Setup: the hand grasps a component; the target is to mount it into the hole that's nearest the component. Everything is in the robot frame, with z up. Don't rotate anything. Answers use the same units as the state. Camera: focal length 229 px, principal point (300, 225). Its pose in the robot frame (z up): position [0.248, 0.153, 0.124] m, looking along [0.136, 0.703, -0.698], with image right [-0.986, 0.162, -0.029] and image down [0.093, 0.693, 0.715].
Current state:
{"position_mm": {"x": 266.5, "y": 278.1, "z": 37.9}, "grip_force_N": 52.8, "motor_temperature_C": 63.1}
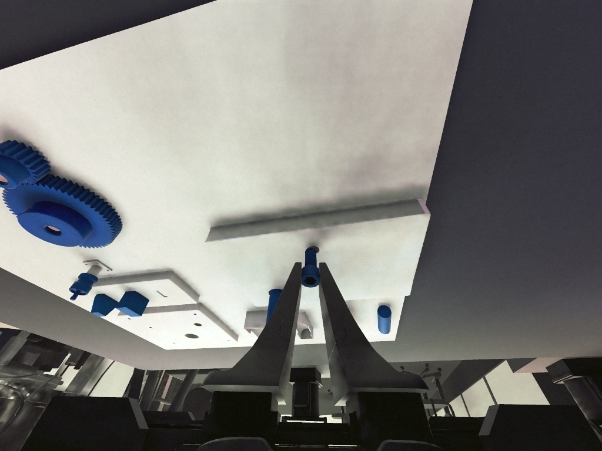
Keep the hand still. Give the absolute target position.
{"x": 266.5, "y": 278.1, "z": 37.9}
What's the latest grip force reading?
52.8 N
